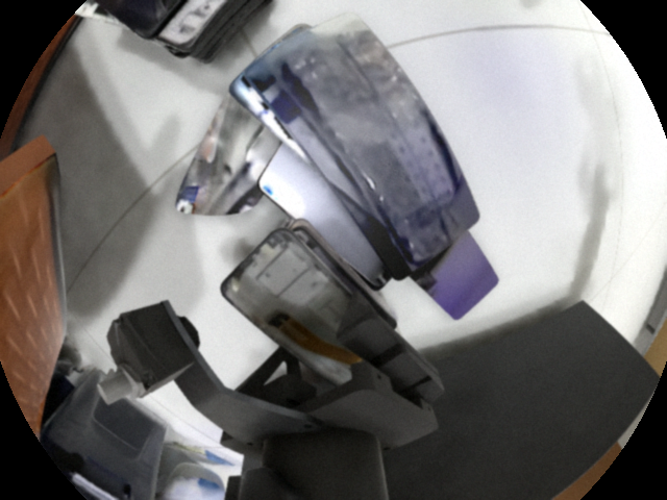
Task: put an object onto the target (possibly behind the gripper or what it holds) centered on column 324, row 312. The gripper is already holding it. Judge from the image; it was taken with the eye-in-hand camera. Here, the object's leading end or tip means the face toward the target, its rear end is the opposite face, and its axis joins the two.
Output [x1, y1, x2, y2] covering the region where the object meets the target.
[110, 170, 400, 460]
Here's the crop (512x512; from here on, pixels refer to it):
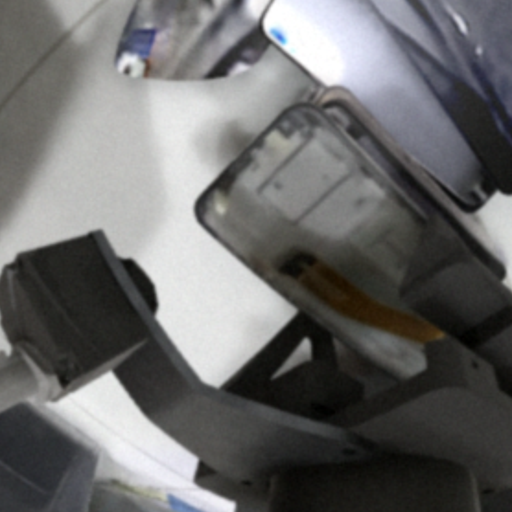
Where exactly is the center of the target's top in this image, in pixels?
(379,252)
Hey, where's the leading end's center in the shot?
(378,280)
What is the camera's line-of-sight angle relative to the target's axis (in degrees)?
39°
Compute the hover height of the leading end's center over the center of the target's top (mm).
15.6 mm
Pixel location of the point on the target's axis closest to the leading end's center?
(379,273)
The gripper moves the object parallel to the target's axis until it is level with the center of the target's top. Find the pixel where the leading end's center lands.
(378,258)
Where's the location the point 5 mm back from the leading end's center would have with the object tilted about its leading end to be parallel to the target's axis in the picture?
(379,288)
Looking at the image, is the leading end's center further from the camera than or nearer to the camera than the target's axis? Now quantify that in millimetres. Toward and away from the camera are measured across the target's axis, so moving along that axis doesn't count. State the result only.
further, 4.2 mm
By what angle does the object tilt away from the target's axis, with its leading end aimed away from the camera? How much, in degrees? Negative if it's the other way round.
4
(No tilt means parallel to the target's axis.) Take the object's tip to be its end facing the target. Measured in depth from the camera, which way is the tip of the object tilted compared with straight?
Away from the camera
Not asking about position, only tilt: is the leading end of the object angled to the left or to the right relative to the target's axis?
right
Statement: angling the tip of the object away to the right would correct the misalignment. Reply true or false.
false
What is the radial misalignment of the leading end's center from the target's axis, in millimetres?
4.2 mm
